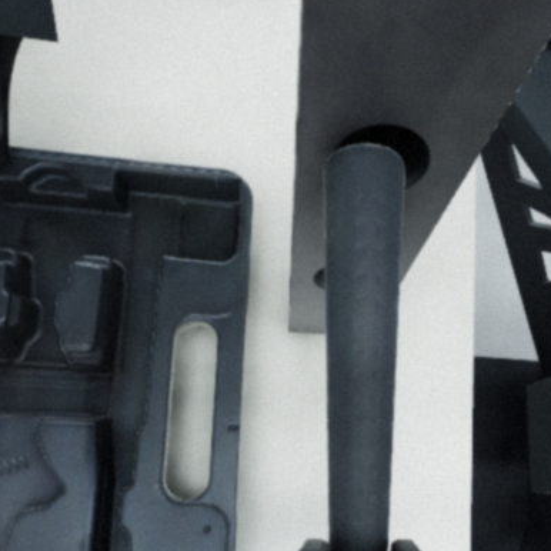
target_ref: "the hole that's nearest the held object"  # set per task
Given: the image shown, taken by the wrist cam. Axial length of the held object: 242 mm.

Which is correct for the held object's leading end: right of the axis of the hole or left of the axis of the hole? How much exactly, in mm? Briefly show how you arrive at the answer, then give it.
Leading end at (364, 164), hole at (380, 164)
Gap along the axis ≈ 2.1 mm
Pushed straight in, it lands at (364, 157)
Its miss has a component of 16.4 px left
Scale that way ≈ 3.6 px/mm
Offset = 16.4 / 3.6 = 4.6 mm
Final answer: 4.6 mm left
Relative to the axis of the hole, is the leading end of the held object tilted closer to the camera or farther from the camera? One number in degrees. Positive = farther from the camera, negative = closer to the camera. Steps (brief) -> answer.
If it were straight, the held object would be seen about 51° from end-on
It's seen about 61° from end-on
Its back end leans 61 - 51 = 10° farther from the camera, so its leading end points closer to the camera
Final answer: -10
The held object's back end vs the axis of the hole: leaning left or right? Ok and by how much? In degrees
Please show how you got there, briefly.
Leading end at (364, 164)
50 mm back along its center line: (360, 346)
If it were straight, that would be at (363, 339)
The difference has a component of 3.7 px left
At about 3.73 px/mm, that's 3.7 / 3.73 = 1.0 mm
Its back end leans asin(1.0 / 50) = 1° that way, so its leading end points right
Final answer: 1° left
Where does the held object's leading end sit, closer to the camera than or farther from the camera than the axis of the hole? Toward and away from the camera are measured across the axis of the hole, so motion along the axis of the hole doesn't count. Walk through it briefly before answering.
Leading end at (364, 164), hole at (380, 164)
Gap along the axis ≈ 2.1 mm
Pushed straight in, it lands at (364, 157)
Its miss has a component of 7.6 px closer to the camera
Scale that way ≈ 2.63 px/mm
Offset = 7.6 / 2.63 = 2.9 mm
Final answer: Closer
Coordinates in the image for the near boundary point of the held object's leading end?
(363, 139)
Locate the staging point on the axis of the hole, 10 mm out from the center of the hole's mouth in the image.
(380, 196)
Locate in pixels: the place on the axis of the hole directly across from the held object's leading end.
(380, 171)
